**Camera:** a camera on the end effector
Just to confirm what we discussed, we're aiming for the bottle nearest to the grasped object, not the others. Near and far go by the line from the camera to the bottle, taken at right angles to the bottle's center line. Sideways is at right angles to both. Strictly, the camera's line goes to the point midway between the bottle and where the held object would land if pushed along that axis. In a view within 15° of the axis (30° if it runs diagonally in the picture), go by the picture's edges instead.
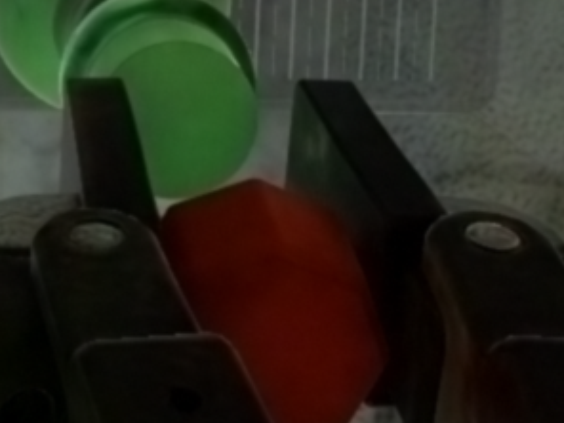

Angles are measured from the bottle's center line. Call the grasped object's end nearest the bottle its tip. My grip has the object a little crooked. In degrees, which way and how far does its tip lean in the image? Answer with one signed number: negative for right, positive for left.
-5°
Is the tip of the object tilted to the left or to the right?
The tip is tilted to the right.
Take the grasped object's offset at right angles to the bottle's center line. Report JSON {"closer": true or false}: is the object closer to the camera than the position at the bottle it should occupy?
{"closer": false}
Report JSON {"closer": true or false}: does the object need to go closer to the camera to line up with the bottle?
{"closer": true}
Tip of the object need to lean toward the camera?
No
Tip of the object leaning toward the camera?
Yes
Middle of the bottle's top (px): (177, 121)
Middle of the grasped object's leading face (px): (244, 281)
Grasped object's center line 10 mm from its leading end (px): (264, 339)
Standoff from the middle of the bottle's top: 37.0 mm
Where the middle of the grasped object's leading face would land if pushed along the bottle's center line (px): (187, 171)
